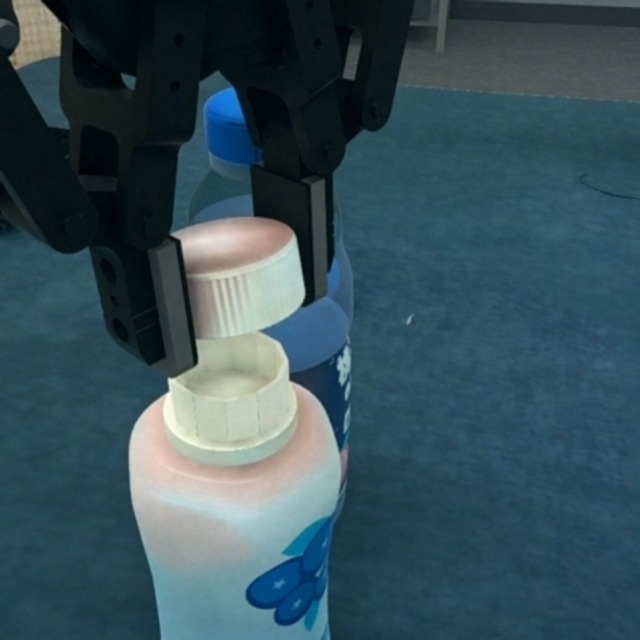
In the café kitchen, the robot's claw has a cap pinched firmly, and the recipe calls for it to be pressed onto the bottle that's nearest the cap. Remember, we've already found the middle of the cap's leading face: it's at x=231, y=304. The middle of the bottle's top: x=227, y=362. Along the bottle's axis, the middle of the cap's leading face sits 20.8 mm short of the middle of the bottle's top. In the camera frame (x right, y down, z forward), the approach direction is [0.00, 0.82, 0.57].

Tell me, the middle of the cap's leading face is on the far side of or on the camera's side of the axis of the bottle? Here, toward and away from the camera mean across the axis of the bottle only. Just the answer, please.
camera's side
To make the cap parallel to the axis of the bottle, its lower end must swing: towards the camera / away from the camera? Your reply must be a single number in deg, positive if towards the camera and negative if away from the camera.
-9.6
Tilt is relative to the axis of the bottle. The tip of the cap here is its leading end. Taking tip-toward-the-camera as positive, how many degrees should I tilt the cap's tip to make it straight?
-9.6 degrees
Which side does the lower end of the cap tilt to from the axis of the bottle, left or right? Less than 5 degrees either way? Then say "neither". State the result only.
right
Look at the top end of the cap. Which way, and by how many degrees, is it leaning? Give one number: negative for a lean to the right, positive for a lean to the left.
+6.4°
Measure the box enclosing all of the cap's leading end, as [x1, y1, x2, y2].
[156, 273, 305, 340]
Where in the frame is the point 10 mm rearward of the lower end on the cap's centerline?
x=224, y=270
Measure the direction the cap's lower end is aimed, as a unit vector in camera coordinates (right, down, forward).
[0.13, 0.89, 0.44]
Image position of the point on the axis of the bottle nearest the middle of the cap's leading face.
x=222, y=301
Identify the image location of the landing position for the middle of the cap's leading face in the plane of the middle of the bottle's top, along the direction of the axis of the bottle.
x=235, y=366
